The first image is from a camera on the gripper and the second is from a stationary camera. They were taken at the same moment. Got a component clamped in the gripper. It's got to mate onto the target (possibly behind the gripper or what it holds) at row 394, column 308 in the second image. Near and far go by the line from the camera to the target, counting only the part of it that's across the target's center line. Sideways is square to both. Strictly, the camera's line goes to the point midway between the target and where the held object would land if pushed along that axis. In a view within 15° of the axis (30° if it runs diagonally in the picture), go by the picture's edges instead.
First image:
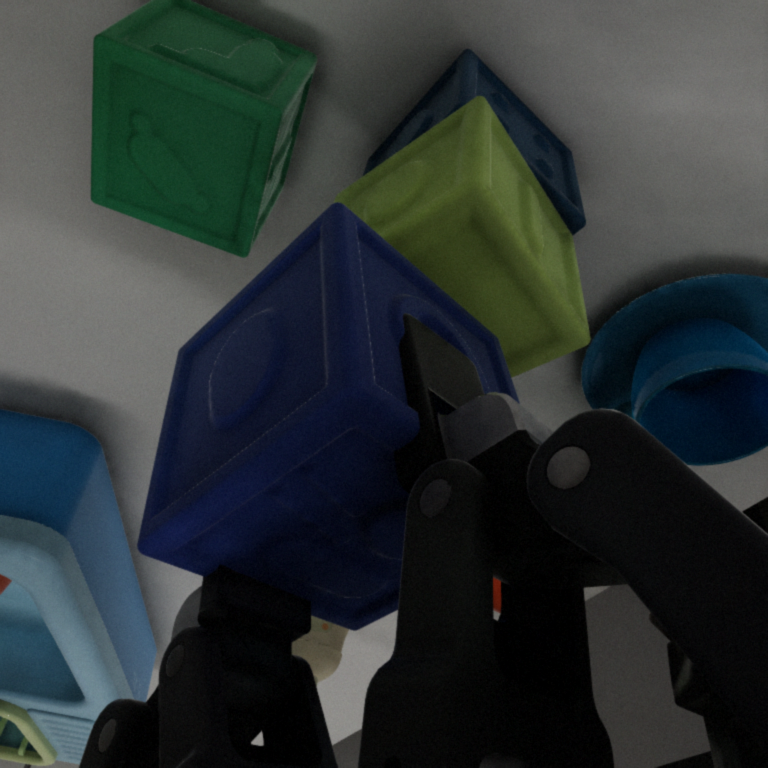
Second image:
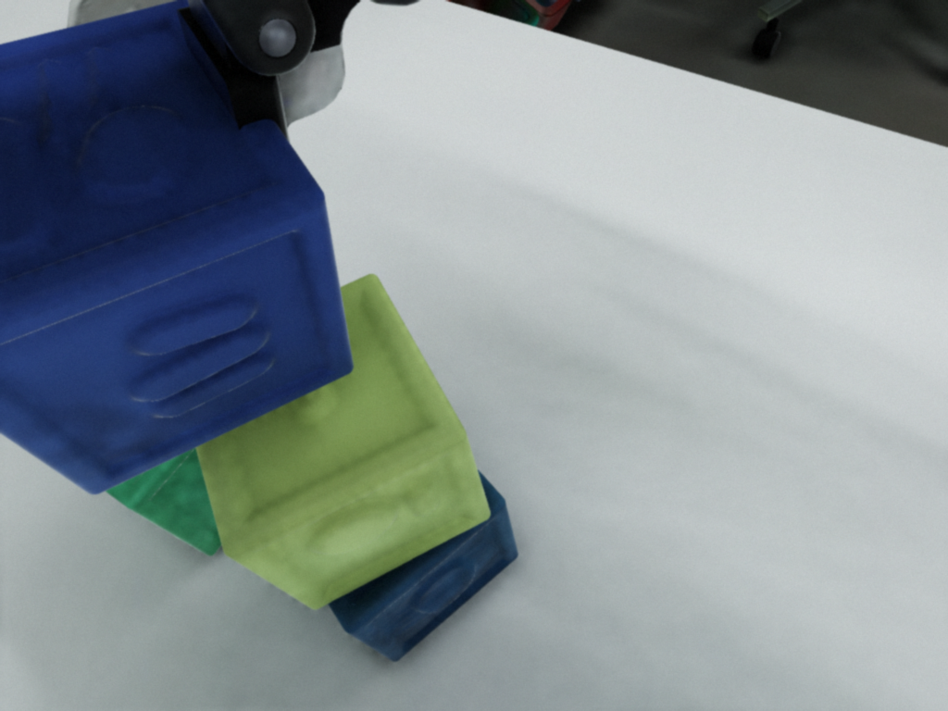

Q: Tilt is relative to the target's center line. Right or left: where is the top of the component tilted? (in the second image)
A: right
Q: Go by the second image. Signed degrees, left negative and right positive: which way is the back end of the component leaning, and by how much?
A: +6°
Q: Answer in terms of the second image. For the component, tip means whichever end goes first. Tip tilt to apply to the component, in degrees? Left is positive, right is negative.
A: -6°
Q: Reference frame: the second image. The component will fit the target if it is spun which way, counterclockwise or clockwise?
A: clockwise
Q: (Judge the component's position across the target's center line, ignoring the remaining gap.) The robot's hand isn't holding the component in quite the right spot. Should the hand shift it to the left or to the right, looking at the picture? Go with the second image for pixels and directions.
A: It should shift it to the right.
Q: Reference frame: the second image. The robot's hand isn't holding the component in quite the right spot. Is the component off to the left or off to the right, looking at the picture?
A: It's off to the left.
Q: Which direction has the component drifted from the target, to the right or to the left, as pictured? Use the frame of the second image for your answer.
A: It has drifted to the left.
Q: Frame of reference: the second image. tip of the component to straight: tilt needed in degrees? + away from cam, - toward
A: -10°
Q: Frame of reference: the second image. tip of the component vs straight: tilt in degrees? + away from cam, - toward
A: +10°
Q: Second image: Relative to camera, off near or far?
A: Far
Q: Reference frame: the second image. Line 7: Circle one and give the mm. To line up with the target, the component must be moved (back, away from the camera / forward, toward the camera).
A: Forward, toward the camera, 20.7 mm
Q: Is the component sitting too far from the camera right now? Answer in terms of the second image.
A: Yes
